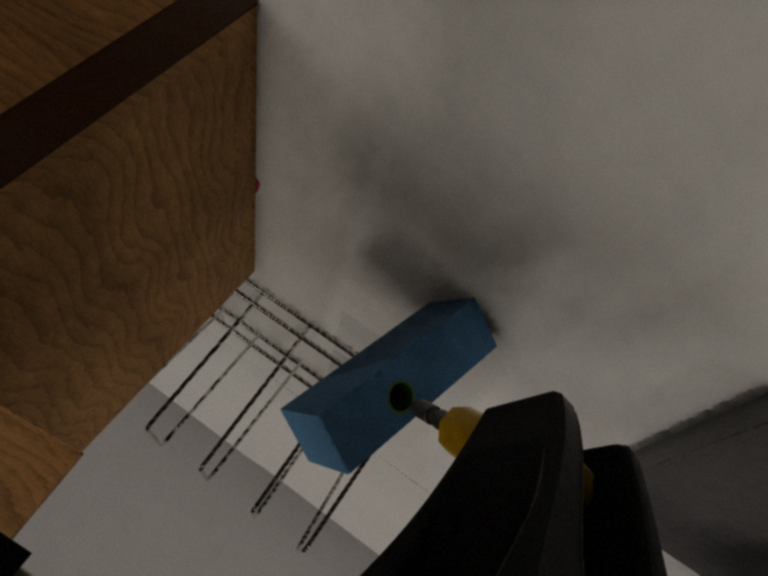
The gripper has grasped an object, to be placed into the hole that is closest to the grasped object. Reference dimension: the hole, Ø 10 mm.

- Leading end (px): (413, 404)
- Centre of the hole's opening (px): (401, 397)
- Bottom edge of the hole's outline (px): (399, 411)
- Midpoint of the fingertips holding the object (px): (552, 439)
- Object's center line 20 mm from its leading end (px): (443, 420)
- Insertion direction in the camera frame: [-0.56, 0.10, 0.82]
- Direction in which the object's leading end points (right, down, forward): [-0.38, -0.05, 0.93]
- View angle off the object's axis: 29 deg
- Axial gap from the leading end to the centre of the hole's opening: 16 mm
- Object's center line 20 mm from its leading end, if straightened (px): (454, 409)
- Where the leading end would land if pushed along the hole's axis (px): (386, 401)

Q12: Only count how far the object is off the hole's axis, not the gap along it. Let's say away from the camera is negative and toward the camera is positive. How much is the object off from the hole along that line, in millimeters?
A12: +6 mm

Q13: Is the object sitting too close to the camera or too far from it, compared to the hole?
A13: Too close

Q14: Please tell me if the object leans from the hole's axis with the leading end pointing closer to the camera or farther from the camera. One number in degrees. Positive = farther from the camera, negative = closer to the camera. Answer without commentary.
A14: 11

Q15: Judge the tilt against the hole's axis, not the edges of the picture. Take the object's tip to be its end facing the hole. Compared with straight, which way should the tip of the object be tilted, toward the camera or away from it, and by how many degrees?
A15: Toward the camera, 11°

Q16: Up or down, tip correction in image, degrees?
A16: Down 11°

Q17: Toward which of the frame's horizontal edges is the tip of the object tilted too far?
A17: Toward the top edge
